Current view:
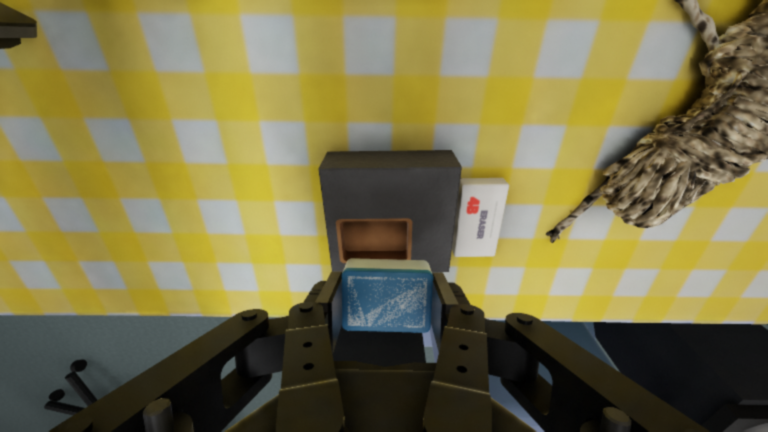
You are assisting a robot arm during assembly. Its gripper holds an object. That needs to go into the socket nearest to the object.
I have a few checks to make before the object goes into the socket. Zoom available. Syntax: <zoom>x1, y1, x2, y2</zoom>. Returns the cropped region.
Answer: <zoom>320, 200, 510, 390</zoom>
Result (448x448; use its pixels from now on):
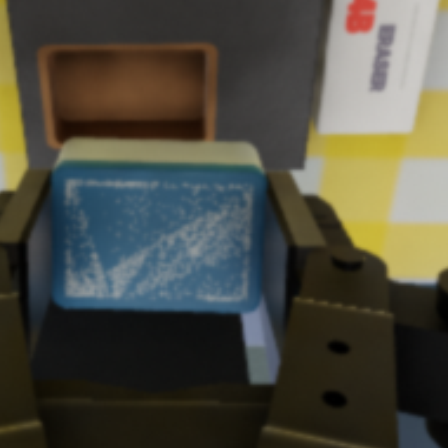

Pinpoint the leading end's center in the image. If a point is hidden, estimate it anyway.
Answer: [158, 201]

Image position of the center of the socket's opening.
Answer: [129, 98]

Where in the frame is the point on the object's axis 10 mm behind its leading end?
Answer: [157, 221]

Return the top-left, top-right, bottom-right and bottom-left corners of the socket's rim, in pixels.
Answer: [45, 50], [209, 49], [206, 143], [55, 144]

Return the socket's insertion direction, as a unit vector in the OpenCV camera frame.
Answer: [0.00, -0.50, 0.86]

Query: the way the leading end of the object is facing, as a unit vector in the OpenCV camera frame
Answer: [0.02, -0.20, 0.98]

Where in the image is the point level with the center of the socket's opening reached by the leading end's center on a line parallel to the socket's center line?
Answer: [157, 96]

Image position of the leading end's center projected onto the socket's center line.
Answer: [123, 203]

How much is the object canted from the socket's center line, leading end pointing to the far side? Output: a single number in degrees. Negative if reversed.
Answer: 19

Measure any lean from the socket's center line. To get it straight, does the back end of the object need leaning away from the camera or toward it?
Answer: Away from the camera

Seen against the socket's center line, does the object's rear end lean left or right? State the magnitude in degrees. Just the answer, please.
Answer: 1° left
